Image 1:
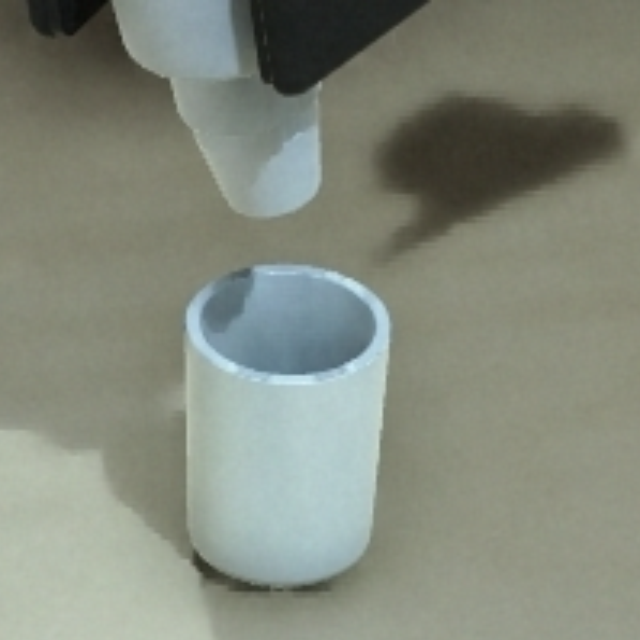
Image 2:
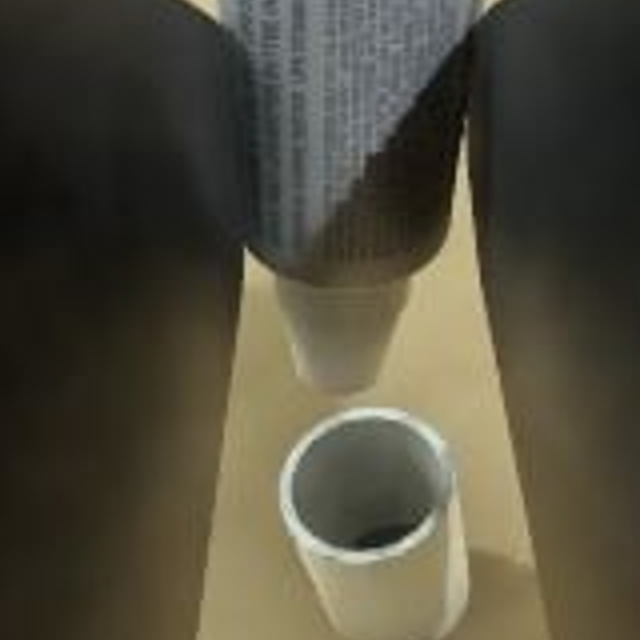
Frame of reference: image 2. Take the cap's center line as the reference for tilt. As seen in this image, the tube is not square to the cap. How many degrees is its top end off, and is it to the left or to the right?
12 degrees, to the right

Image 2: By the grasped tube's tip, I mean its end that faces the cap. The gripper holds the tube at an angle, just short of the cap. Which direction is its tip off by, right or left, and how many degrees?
Left, 12 degrees

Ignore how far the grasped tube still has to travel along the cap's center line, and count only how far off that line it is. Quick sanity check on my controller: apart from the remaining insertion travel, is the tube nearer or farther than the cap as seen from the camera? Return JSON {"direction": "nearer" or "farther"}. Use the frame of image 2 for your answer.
{"direction": "farther"}

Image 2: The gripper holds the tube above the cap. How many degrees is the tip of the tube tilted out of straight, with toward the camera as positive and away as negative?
+6°

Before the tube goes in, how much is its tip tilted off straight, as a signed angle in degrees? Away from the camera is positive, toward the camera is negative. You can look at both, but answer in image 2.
-6°

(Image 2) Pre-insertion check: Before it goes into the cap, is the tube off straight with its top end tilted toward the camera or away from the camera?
Its top end is tilted 6° away from the camera.
